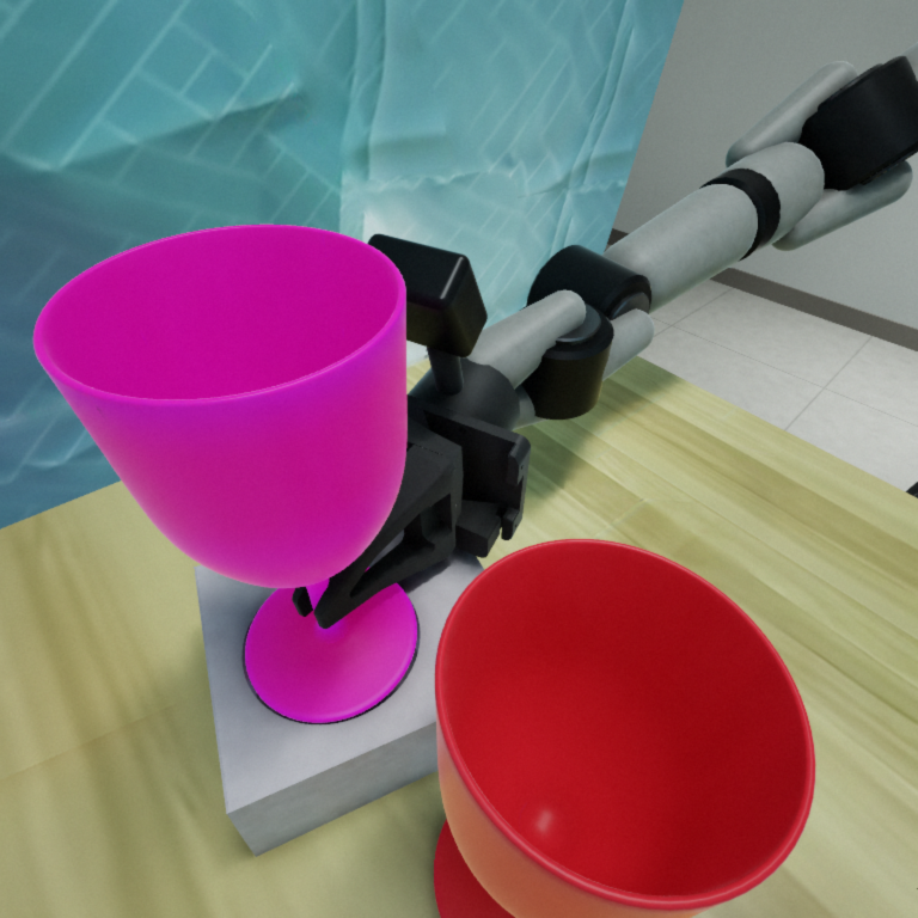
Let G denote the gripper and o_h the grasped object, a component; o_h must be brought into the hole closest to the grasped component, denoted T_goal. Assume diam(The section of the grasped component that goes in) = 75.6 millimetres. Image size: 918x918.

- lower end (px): [333, 636]
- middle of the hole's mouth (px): [333, 636]
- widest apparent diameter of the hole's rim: 183 px
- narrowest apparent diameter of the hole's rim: 152 px
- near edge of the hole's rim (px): [348, 720]
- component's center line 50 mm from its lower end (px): [315, 573]
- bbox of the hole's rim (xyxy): [242, 566, 419, 724]
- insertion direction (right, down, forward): [-0.05, 0.75, 0.66]
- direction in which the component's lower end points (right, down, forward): [-0.02, 0.71, 0.70]
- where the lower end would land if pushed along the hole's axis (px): [333, 639]
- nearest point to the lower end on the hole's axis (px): [332, 633]
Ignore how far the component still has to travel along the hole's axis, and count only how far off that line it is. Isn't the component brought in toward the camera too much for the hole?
Yes
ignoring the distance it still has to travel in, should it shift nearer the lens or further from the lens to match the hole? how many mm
further from the lens, 1.6 mm
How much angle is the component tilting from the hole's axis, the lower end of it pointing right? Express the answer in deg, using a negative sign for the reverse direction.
3
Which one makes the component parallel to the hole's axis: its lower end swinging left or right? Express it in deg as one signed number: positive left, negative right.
3
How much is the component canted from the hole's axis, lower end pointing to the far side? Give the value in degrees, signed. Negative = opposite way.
3
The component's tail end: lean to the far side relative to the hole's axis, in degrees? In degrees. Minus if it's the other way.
-3
